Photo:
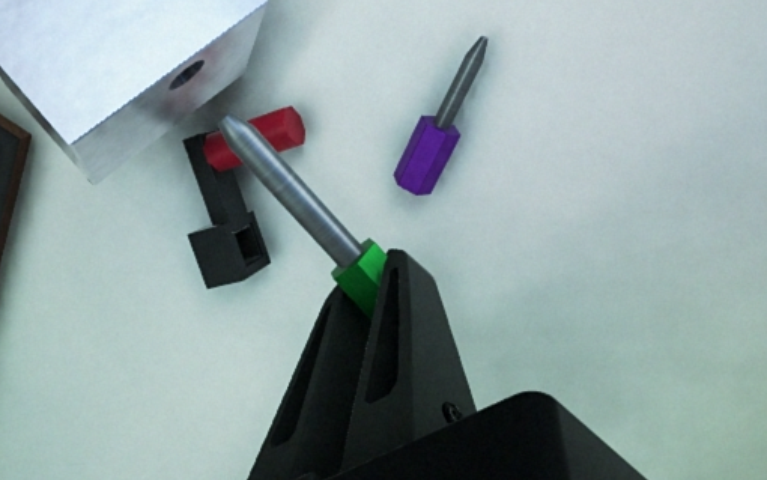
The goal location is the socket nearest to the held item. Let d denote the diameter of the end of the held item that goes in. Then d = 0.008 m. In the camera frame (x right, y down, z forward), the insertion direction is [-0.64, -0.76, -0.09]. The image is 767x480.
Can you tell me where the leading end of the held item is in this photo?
(223, 117)
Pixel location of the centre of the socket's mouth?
(186, 75)
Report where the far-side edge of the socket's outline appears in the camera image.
(190, 79)
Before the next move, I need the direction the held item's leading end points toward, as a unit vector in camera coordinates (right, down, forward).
[-0.66, -0.73, -0.18]
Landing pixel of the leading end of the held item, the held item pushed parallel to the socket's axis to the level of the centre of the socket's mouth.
(187, 74)
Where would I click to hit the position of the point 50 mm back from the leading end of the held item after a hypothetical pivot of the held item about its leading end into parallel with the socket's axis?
(355, 274)
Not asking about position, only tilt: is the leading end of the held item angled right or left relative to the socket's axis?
Left
